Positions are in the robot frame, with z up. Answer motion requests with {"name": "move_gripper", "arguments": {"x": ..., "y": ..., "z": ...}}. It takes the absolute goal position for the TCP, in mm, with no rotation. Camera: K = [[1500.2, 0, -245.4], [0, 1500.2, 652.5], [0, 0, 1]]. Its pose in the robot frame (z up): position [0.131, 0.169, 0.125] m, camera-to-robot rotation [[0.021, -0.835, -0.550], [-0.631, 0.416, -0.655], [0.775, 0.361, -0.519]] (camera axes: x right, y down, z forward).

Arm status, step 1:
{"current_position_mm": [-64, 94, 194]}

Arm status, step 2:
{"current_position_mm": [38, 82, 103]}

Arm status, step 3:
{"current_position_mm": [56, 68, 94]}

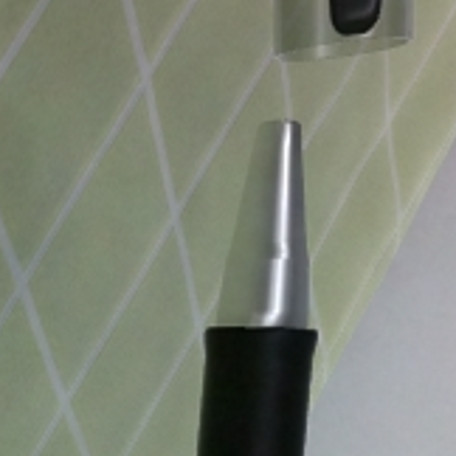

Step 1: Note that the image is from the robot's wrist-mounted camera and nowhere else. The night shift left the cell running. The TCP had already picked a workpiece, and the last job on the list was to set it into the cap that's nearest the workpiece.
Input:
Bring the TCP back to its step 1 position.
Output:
{"name": "move_gripper", "arguments": {"x": -64, "y": 94, "z": 194}}
